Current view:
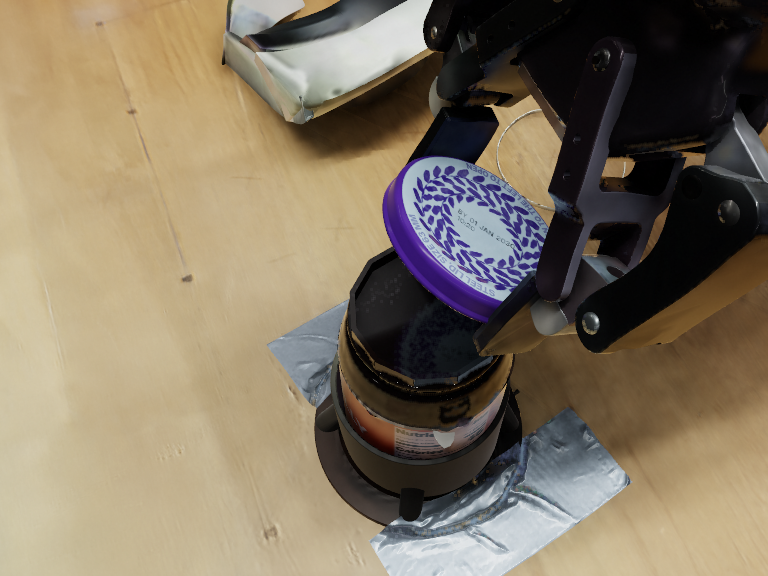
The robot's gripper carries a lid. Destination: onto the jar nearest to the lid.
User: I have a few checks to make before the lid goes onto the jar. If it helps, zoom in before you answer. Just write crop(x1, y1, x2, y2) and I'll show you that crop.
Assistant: crop(280, 40, 680, 440)
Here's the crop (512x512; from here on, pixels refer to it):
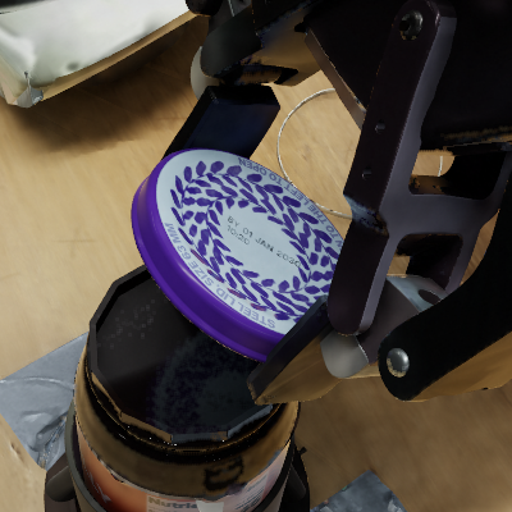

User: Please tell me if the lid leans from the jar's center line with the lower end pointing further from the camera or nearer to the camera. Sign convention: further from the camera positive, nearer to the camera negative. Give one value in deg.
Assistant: -18

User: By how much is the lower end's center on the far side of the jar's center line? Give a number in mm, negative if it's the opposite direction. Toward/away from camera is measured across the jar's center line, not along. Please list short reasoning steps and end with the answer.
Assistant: Lower end at (242, 262), jar at (189, 339)
Gap along the axis ≈ 37.8 mm
Pushed straight on, it lands at (231, 332)
Its miss has a component of 12.4 px further from the camera
Scale that way ≈ 3.04 px/mm
Offset = 12.4 / 3.04 = 4.1 mm
Final answer: 4.1

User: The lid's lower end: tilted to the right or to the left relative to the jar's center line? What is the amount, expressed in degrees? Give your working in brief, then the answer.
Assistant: Lower end at (242, 262)
10 mm back along its center line: (264, 237)
If it were straight, that would be at (245, 241)
The difference has a component of 18.3 px to the right
At about 4.02 px/mm, that's 18.3 / 4.02 = 4.6 mm
Its top leans asin(4.6 / 10) = 27° that way, so its lower end points to the left
Final answer: 27° left

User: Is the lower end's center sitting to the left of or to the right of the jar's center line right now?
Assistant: Right

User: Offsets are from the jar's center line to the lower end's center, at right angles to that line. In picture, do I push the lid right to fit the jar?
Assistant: No
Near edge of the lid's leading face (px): (251, 360)
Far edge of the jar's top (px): (201, 253)
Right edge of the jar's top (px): (293, 352)
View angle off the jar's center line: 28°
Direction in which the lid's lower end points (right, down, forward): [-0.48, 0.59, 0.65]
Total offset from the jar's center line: 12.4 mm
